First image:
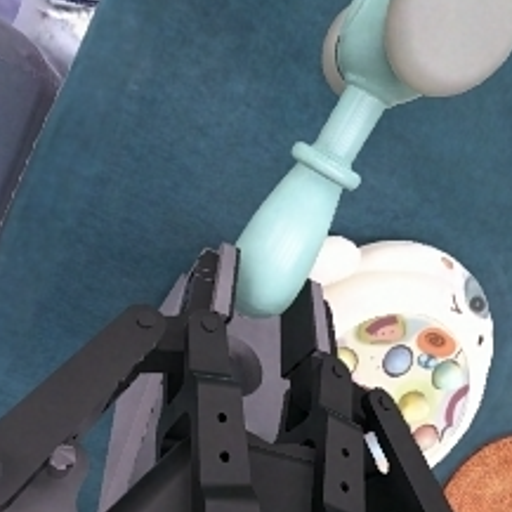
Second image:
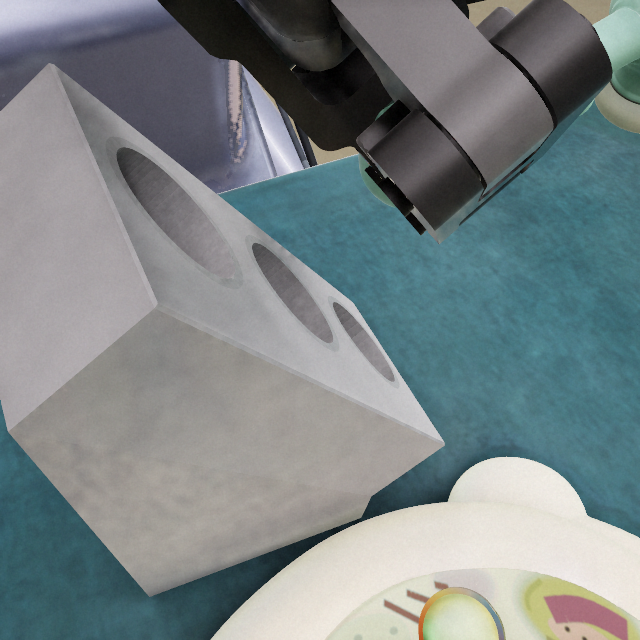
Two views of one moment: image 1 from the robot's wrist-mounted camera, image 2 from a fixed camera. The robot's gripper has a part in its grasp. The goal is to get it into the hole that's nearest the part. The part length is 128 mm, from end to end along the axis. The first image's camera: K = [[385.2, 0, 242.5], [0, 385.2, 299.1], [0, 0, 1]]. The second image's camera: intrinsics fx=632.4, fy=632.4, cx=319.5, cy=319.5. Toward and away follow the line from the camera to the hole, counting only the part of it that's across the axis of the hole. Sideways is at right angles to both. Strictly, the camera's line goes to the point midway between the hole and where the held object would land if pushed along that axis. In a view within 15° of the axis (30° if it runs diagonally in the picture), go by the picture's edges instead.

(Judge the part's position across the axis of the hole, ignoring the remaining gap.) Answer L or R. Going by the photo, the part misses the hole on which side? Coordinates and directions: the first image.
L
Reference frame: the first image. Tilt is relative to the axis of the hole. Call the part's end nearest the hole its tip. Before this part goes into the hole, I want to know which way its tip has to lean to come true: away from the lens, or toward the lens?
Away from the lens
